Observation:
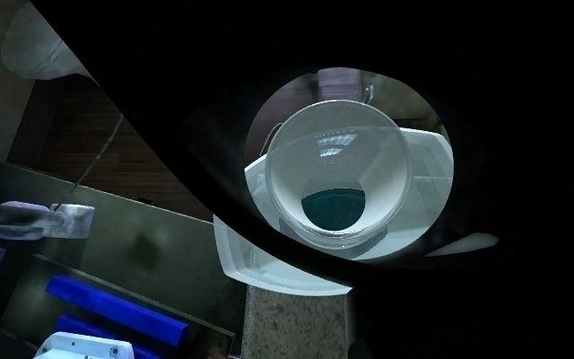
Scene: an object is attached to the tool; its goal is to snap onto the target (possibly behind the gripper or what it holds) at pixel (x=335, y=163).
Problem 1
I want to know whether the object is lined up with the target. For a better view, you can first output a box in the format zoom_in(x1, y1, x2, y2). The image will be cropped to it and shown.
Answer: zoom_in(200, 0, 510, 310)
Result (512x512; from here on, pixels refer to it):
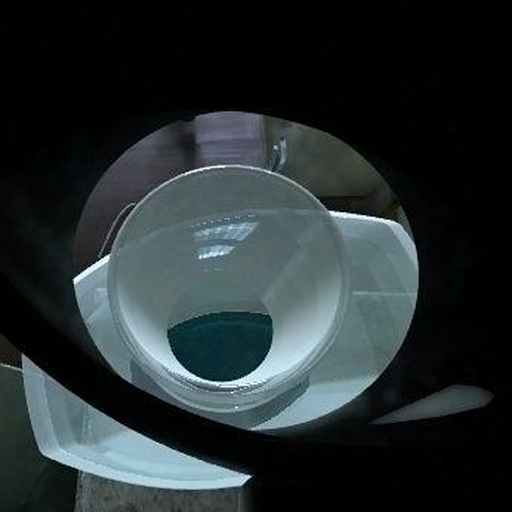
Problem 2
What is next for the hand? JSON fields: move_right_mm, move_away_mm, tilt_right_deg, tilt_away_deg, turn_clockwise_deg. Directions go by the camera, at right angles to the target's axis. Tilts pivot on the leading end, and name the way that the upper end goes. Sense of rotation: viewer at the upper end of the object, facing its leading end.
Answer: {"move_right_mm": -1.5, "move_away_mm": 0.8, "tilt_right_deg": -4, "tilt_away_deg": -1, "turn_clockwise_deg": 0}
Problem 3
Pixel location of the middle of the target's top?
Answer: (223, 270)
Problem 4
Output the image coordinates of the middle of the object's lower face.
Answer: (236, 253)
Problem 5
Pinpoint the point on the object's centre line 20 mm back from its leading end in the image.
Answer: (272, 148)
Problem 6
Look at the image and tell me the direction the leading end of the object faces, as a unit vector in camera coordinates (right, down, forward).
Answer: [0.10, 0.26, 0.96]
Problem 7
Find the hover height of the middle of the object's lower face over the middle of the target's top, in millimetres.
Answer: 9 mm
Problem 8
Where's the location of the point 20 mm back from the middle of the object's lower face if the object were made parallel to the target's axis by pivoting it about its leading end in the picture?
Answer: (250, 151)
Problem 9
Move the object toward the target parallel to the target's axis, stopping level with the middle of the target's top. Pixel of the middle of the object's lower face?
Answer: (233, 277)
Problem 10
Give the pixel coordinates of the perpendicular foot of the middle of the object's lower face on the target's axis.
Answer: (224, 246)
